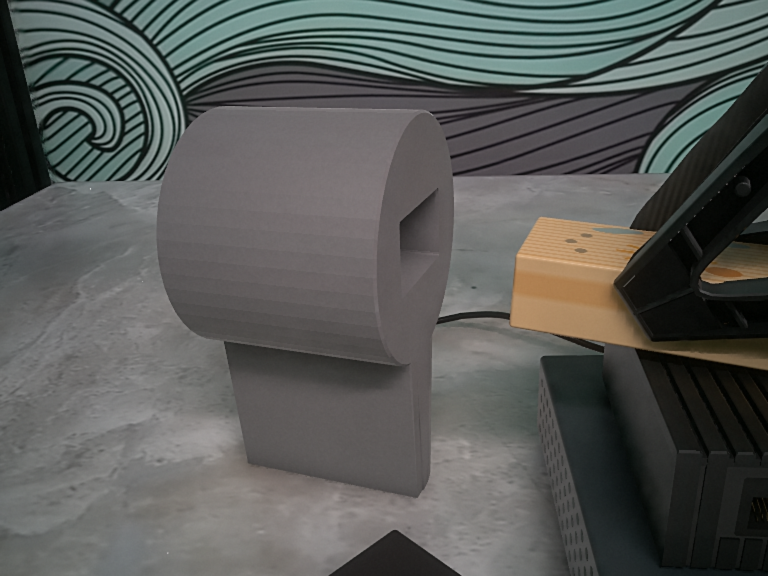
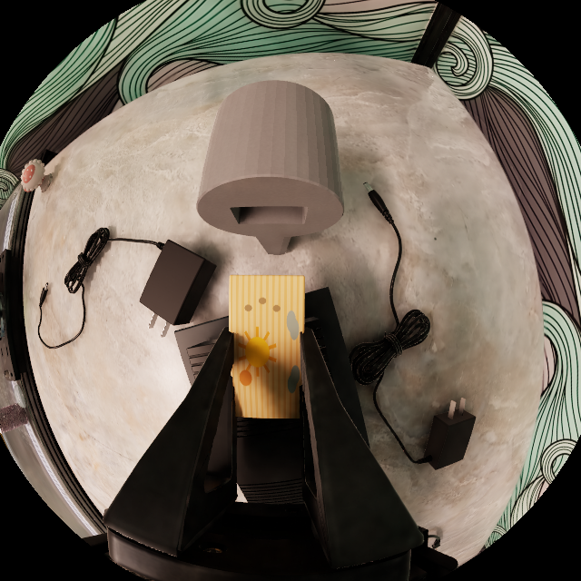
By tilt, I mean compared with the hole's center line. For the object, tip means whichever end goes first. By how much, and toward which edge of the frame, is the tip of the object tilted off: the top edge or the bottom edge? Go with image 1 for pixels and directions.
3° toward the top edge
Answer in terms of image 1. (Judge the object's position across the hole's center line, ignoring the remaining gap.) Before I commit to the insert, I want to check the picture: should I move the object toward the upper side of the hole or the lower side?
Move it toward the upper side in the picture.
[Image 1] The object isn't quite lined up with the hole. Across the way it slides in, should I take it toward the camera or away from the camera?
toward
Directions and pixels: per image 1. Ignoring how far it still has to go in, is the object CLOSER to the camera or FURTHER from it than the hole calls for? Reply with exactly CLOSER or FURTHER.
FURTHER
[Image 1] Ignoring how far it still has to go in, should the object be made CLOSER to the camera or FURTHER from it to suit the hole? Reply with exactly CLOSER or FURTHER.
CLOSER
